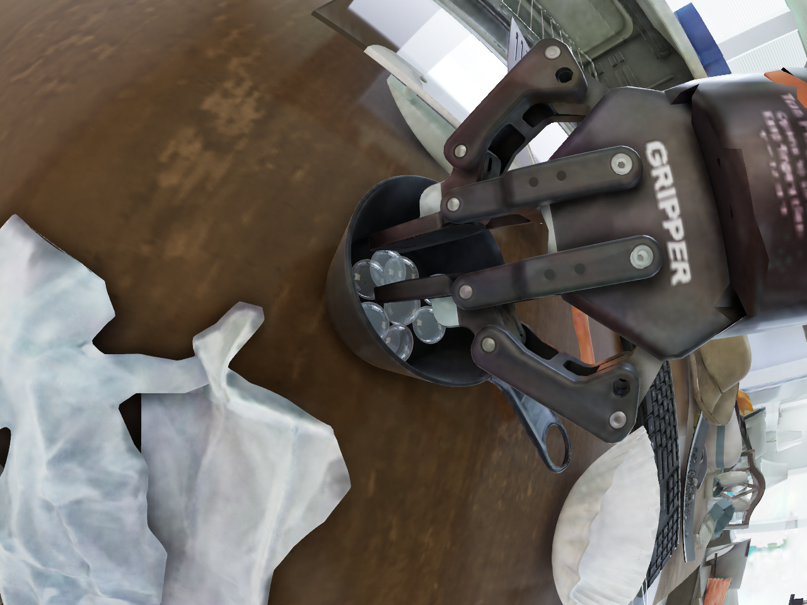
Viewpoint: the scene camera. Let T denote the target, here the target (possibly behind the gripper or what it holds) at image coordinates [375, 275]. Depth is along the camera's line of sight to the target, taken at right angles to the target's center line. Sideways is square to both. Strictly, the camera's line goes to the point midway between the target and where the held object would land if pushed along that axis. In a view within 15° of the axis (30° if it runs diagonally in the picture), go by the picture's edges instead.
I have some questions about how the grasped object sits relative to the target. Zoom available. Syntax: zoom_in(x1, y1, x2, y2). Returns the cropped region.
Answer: zoom_in(320, 210, 420, 310)
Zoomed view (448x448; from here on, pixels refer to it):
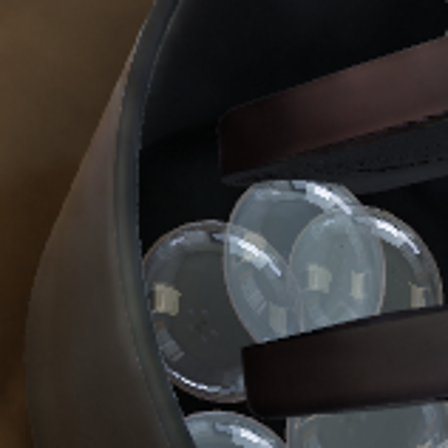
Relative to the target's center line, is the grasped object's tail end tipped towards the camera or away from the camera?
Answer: Away
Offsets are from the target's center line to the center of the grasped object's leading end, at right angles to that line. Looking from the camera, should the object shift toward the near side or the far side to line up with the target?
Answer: Near side
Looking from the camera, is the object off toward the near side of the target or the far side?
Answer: Far side
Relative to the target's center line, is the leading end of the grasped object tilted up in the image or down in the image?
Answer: Up
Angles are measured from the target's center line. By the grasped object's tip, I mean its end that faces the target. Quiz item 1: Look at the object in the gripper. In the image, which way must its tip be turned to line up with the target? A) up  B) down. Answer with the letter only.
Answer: B
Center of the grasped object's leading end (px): [280, 273]
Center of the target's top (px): [248, 293]
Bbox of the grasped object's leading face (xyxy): [212, 183, 342, 364]
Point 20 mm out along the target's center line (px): [364, 227]
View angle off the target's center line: 37°
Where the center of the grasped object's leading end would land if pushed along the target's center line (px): [251, 289]
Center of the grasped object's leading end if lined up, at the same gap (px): [276, 277]
